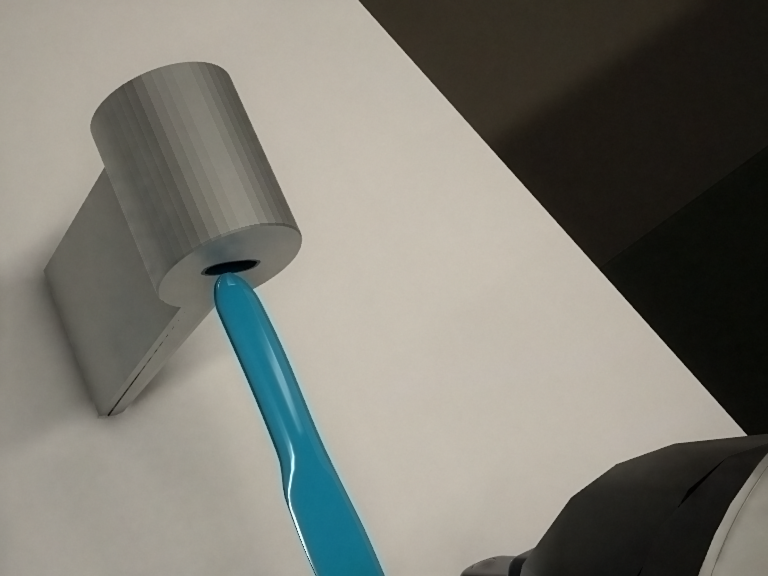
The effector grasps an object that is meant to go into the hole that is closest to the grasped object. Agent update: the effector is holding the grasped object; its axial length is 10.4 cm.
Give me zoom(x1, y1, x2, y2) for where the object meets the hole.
zoom(120, 230, 380, 490)
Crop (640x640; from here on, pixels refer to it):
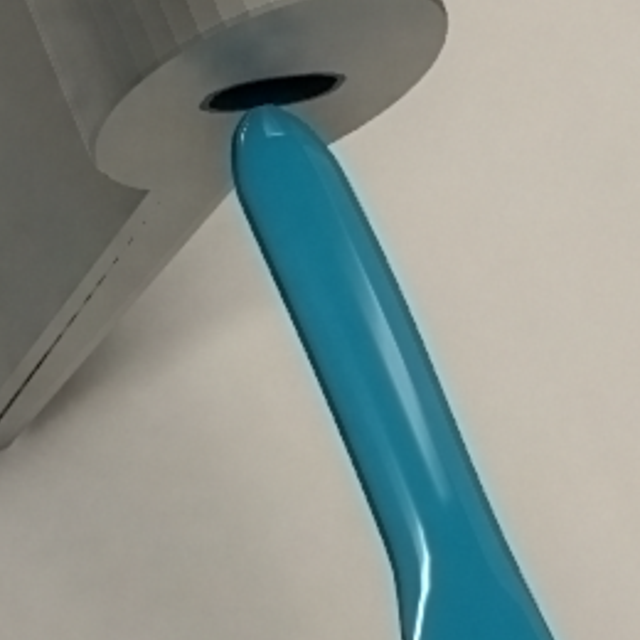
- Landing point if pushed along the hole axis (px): [251, 92]
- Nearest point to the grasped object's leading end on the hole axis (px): [280, 110]
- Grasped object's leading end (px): [258, 109]
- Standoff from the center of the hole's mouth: 2.0 mm

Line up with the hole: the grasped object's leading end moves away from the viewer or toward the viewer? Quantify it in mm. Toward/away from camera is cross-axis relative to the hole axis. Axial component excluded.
Away, 2.2 mm

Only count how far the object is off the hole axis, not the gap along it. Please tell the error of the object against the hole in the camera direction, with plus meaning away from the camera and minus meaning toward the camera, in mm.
-2.2 mm
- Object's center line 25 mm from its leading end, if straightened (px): [358, 341]

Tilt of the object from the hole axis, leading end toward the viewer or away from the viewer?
Toward

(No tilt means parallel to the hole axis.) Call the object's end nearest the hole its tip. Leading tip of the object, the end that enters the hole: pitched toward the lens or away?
Toward the lens
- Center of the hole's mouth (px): [273, 92]

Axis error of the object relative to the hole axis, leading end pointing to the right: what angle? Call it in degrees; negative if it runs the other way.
0
